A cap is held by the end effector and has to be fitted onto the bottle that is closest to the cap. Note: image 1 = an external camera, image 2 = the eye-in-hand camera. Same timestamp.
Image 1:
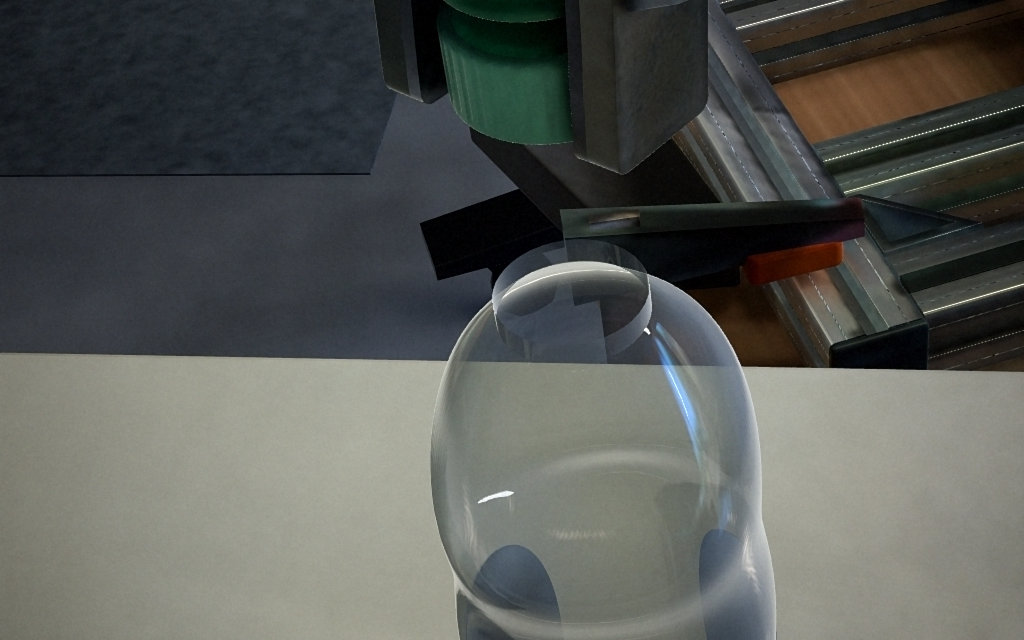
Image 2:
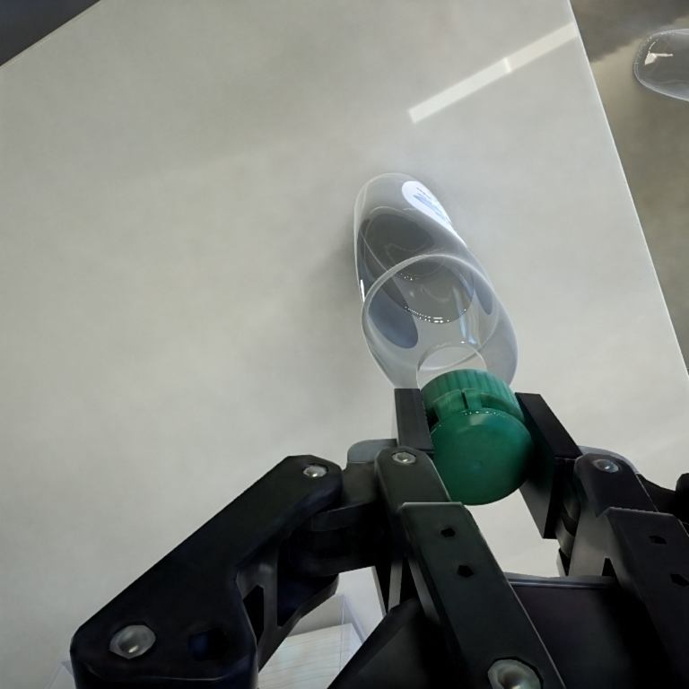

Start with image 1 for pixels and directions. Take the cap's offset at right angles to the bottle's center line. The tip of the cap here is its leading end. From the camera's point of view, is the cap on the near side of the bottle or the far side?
The far side.

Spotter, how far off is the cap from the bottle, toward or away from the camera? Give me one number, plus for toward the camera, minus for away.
-5.9 mm

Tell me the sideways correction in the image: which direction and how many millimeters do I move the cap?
Left, 2.2 mm

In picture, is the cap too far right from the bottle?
Yes

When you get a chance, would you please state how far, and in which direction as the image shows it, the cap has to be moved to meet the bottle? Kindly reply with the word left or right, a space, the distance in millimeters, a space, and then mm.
left 2.2 mm
